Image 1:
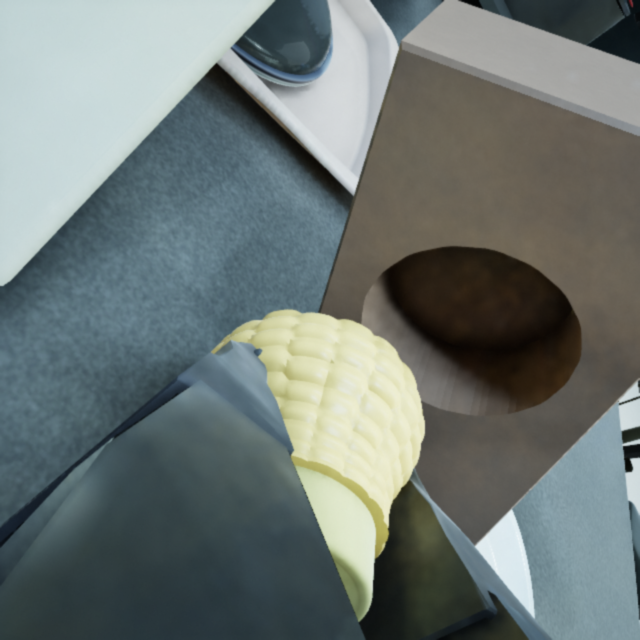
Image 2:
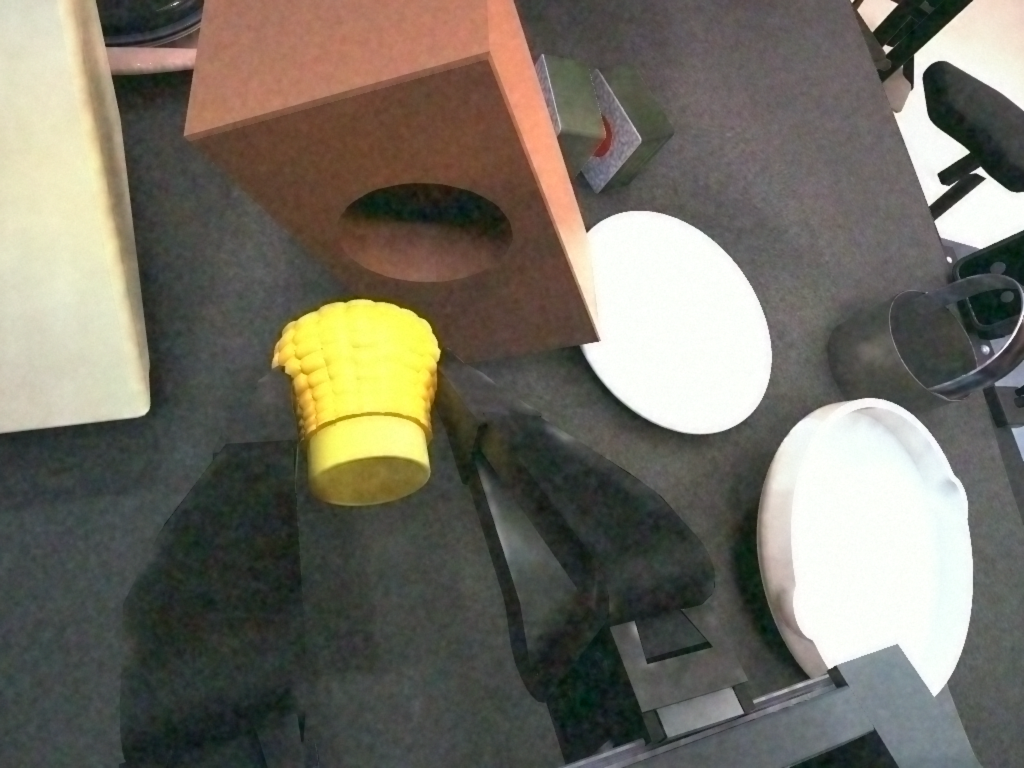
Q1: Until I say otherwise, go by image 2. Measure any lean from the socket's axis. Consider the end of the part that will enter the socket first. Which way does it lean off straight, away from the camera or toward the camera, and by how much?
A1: Away from the camera, 12°
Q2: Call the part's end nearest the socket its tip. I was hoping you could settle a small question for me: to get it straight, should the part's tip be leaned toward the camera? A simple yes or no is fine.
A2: Yes
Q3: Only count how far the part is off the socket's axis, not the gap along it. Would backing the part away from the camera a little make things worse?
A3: Yes
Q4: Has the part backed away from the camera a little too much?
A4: Yes
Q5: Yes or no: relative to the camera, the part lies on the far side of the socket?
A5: Yes
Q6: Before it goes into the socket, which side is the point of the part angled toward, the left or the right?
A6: It's angled toward the left.
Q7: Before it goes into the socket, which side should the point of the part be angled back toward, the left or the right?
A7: It should be angled back toward the right.
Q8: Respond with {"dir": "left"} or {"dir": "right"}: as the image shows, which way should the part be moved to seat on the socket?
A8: {"dir": "right"}
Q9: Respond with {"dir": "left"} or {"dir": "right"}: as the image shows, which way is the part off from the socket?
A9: {"dir": "left"}
